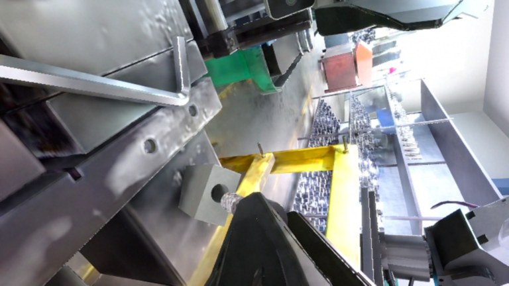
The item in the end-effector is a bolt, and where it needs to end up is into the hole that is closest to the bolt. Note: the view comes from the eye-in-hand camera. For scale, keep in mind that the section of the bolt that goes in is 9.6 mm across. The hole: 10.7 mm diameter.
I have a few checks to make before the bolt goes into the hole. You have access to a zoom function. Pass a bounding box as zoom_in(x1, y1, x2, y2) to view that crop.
zoom_in(170, 140, 270, 240)
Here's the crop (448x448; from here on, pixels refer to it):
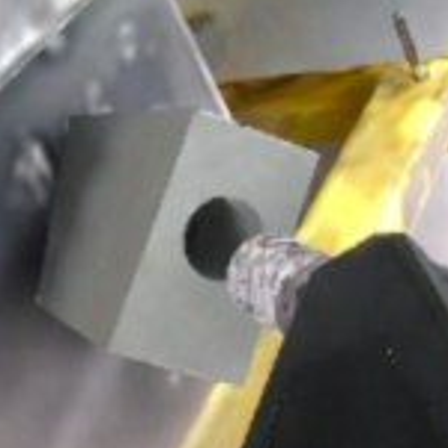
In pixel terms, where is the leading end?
[264, 273]
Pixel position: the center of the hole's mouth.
[224, 238]
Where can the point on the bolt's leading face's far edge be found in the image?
[302, 283]
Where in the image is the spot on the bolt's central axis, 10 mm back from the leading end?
[294, 289]
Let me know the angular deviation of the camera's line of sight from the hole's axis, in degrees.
21°
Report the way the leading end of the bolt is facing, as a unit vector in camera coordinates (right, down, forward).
[-0.41, 0.04, 0.91]
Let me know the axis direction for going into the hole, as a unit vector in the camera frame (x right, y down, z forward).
[-0.46, 0.10, 0.88]
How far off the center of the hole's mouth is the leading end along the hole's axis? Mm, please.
12.0 mm
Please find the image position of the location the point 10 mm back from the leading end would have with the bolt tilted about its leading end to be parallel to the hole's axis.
[299, 283]
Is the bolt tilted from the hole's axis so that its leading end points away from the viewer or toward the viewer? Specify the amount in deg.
away, 2°
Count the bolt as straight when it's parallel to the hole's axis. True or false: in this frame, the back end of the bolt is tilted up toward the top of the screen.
False
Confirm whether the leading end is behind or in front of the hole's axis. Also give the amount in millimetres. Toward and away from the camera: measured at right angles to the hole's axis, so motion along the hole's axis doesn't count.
behind, 1.6 mm
